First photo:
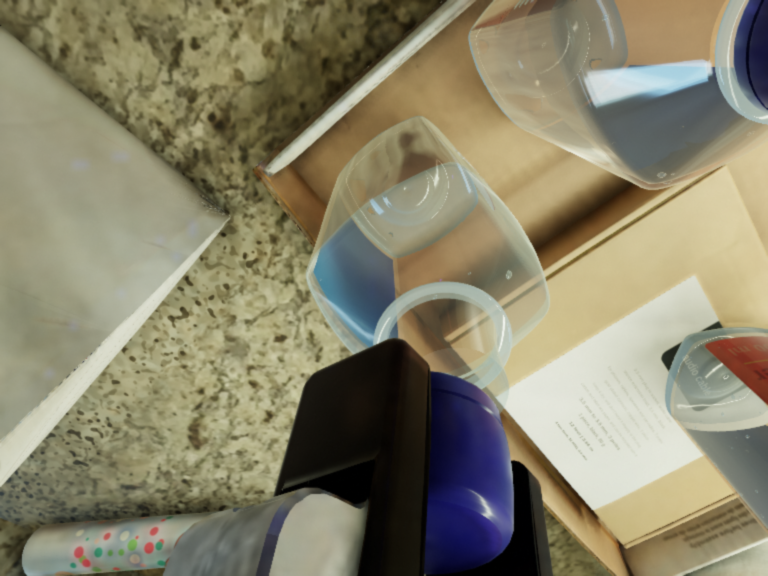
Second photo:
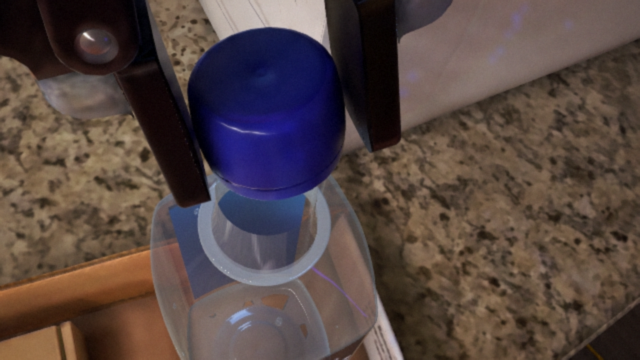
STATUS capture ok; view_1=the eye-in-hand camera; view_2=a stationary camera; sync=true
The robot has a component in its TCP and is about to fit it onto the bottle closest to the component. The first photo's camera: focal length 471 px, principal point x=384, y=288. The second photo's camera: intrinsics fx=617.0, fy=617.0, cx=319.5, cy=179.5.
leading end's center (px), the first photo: x=420, y=421
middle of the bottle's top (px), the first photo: x=453, y=394
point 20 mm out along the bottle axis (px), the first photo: x=470, y=472
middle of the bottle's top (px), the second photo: x=266, y=188
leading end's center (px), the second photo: x=276, y=145
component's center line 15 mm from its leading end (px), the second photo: x=266, y=98
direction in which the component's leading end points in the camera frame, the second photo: [0.08, 0.58, 0.81]
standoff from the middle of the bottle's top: 6.8 mm
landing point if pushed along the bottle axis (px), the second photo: x=275, y=160
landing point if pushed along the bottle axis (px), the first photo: x=417, y=398
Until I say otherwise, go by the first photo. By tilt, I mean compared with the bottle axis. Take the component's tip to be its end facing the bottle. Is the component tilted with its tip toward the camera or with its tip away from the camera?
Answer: It's tilted 11° with its tip toward the camera.
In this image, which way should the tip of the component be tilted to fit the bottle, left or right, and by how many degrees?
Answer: Left, 7 degrees
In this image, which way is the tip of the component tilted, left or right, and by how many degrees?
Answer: Right, 7 degrees
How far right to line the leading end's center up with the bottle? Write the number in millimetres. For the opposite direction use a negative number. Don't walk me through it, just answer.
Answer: 7.3
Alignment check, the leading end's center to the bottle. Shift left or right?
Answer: right
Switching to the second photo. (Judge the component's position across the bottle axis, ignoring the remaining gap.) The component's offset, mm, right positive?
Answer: 1.5 mm
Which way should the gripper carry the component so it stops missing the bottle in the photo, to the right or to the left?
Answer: It should carry it to the left.
